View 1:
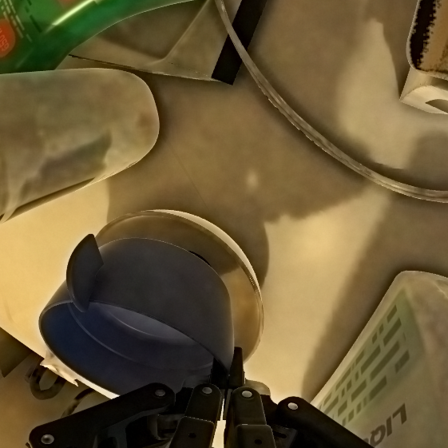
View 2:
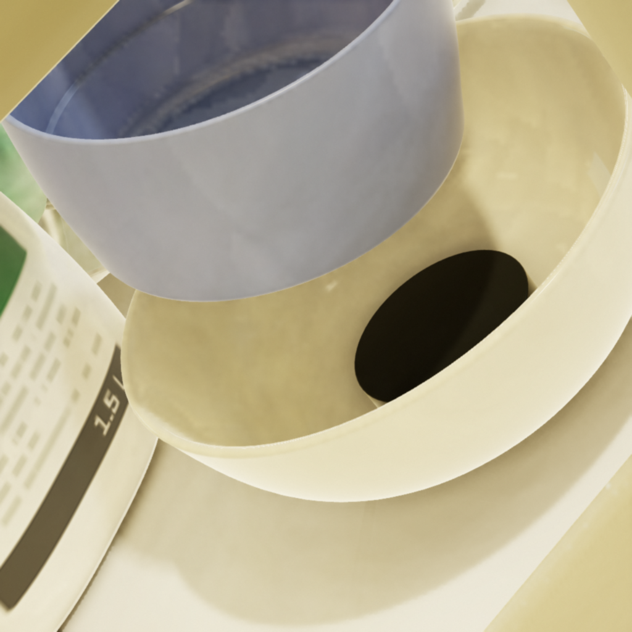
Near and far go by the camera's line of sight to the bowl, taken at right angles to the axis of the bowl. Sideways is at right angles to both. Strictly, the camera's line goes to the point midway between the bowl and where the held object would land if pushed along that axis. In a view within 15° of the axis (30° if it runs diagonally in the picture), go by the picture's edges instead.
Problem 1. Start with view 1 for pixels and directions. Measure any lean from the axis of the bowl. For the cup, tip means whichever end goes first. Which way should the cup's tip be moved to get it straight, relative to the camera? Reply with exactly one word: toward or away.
away
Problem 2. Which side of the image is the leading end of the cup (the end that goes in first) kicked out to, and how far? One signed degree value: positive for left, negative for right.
14°
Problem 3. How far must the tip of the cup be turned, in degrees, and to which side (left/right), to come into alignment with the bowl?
14 degrees, right
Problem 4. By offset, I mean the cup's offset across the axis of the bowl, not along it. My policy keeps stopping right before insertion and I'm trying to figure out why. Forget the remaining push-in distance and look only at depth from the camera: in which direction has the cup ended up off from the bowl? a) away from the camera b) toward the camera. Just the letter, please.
b
